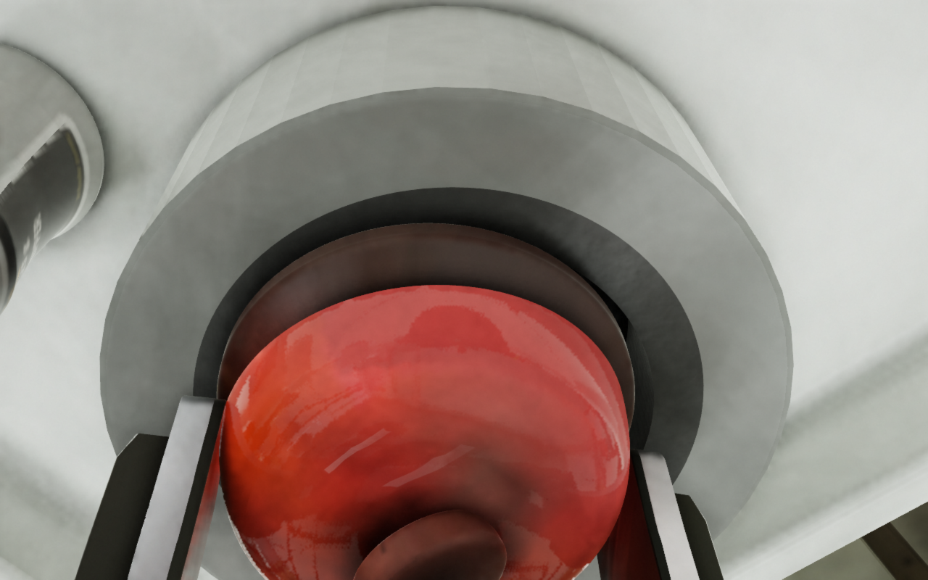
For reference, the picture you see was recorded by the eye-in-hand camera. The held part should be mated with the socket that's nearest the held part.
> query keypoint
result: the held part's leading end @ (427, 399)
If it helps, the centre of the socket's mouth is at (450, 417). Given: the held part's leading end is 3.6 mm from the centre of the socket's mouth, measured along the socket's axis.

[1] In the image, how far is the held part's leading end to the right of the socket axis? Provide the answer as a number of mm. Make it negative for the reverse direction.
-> -4.0
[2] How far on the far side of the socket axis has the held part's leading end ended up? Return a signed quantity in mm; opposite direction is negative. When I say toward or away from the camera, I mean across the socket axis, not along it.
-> -7.0
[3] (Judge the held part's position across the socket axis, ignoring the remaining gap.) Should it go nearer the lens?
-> No
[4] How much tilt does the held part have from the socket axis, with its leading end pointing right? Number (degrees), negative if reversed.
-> -0.5
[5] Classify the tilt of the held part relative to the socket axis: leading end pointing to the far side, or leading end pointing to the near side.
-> Near side
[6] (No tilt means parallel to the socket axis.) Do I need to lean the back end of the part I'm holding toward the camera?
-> Yes.
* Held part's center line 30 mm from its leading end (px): (429, 527)
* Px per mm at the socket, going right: 5.5
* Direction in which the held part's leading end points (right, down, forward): [-0.04, -0.55, 0.83]
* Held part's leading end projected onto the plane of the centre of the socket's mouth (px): (427, 387)
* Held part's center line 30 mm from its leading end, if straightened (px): (427, 521)
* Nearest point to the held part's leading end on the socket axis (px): (450, 430)
